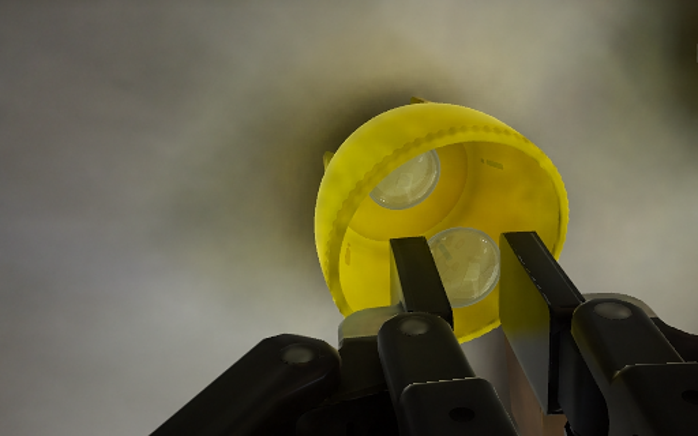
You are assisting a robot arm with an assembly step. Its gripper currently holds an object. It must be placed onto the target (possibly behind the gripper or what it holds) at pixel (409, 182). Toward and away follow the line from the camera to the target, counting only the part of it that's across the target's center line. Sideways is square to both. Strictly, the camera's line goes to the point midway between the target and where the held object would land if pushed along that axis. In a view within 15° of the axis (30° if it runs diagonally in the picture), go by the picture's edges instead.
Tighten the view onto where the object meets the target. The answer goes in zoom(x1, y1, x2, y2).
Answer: zoom(290, 70, 540, 320)
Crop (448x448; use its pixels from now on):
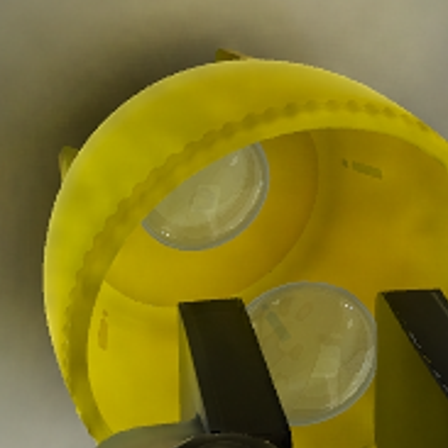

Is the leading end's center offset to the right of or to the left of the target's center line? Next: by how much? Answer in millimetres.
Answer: 2.3 mm left

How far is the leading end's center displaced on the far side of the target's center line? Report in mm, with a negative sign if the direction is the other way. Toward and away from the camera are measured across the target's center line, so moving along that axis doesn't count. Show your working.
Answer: Leading end at (297, 341), target at (214, 202)
Gap along the axis ≈ 31.1 mm
Pushed straight on, it lands at (206, 220)
Its miss has a component of 9.6 px to the far side
Scale that way ≈ 5.9 px/mm
Offset = 9.6 / 5.9 = 1.6 mm
So: 1.6

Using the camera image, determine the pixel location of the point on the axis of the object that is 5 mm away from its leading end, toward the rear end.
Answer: (304, 367)

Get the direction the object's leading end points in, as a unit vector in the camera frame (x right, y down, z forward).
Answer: [-0.08, -0.56, 0.82]

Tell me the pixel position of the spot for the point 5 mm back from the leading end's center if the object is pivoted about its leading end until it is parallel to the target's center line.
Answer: (313, 364)

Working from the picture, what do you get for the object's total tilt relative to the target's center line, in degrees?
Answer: 13
